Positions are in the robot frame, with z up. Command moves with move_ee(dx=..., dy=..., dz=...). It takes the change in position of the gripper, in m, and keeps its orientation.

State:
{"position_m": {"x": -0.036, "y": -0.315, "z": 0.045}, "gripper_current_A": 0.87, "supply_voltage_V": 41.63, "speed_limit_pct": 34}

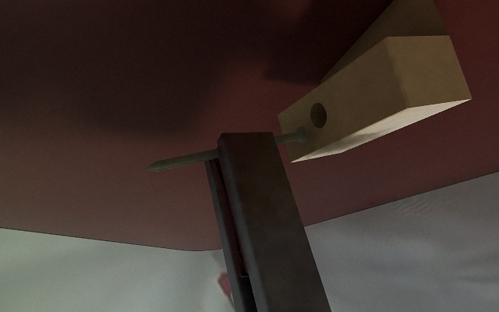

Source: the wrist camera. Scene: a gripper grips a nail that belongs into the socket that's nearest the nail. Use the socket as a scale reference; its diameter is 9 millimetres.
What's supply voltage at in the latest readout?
41.63 V

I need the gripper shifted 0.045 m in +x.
move_ee(dx=0.045, dy=0.000, dz=0.000)
